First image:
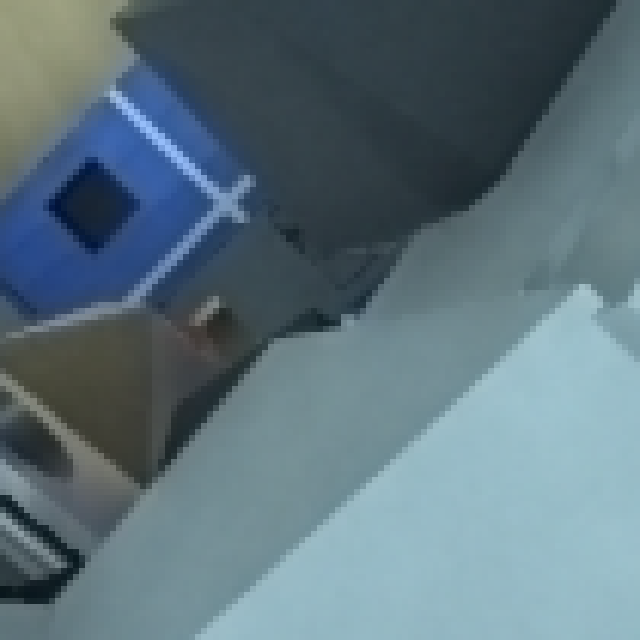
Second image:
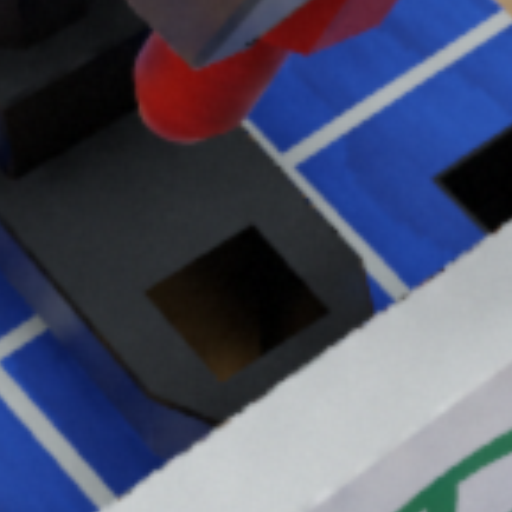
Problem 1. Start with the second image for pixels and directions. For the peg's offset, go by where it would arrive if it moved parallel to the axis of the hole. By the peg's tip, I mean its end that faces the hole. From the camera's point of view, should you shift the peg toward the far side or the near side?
The near side
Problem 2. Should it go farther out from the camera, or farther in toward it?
Farther in toward the camera, 0.6 mm.
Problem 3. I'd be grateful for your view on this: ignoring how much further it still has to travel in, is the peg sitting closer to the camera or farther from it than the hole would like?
farther
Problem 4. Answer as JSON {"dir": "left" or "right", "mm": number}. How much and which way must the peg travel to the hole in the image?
{"dir": "right", "mm": 2.4}
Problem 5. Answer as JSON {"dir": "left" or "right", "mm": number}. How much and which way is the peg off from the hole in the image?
{"dir": "left", "mm": 2.4}
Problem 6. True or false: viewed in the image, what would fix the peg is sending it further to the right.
True
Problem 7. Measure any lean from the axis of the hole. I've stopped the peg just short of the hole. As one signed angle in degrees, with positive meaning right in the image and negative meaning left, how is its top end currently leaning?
21°
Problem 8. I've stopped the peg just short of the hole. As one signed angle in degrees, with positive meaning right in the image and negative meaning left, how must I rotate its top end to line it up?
-21°
